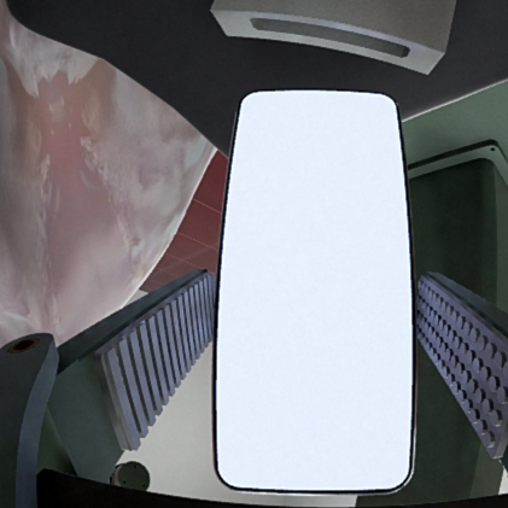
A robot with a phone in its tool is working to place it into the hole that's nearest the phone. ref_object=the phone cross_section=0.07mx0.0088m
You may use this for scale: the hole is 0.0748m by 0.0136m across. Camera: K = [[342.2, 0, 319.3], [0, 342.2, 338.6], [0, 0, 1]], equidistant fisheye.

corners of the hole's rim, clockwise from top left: (248, 17), (411, 47), (405, 59), (254, 29)
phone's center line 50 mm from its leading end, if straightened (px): (292, 195)

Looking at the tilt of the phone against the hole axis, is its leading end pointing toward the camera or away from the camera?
away

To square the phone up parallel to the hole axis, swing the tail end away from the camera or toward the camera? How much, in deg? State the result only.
away, 27°

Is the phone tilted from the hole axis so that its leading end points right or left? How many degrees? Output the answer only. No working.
left, 9°
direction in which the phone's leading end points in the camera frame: [0.01, -1.00, 0.07]
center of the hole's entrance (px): (329, 33)
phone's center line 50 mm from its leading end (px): (317, 184)
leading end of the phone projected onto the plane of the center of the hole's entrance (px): (336, 34)
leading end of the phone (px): (318, 93)
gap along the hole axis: 33 mm
